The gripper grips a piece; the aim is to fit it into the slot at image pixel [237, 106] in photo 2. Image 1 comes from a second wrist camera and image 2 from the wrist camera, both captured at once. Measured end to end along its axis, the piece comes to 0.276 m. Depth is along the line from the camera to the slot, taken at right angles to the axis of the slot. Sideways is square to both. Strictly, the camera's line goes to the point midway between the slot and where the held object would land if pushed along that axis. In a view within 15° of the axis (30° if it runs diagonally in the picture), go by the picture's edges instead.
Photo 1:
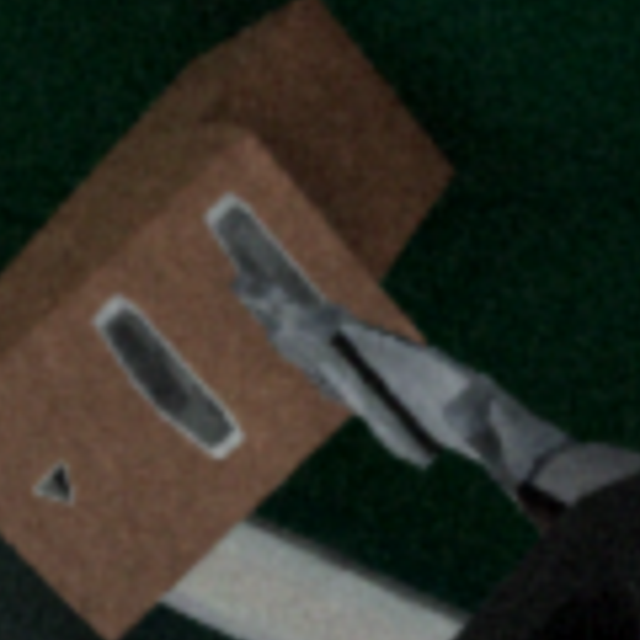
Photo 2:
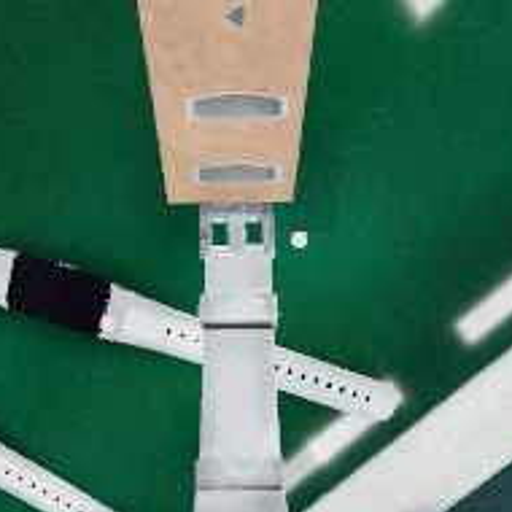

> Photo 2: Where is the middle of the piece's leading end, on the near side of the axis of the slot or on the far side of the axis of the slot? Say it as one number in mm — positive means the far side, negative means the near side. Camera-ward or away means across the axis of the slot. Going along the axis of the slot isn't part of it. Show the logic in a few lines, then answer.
Photo 2: leading end at (236,203), slot at (237,106)
Photo 1: leading end at (280,336), slot at (166,381)
Let g be the gap along the axis, d the offset away from photo 2's camera, and s the offset to the right in photo 2
s ≈ -1.1 mm
In photo 2 it looks 22.2 mm out along the axis: 0.6 g + 0.8 d = 22.2
In photo 1 it looks -13.1 mm across the axis (down is positive): -0.98 d - 0.21 s = -13.1
Solving: g = 18.9 mm, d = 13.6 mm
=> +13.6
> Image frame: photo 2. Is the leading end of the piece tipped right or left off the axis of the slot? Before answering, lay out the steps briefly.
Leading end at (236,203)
50 mm back along its center line: (234,359)
If it were straight, that would be at (240,360)
The difference has a component of 6.1 px left
At about 3.95 px/mm, that's 6.1 / 3.95 = 1.5 mm
Its tail end leans asin(1.5 / 50) = 2° that way, so its leading end points right
=> right
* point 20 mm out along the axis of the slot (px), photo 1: (202,406)
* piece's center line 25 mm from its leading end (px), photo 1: (345,370)
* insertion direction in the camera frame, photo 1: [-0.45, -0.04, 0.89]
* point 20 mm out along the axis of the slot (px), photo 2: (239,163)
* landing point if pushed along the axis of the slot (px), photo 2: (234,152)
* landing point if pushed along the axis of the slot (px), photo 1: (241,318)
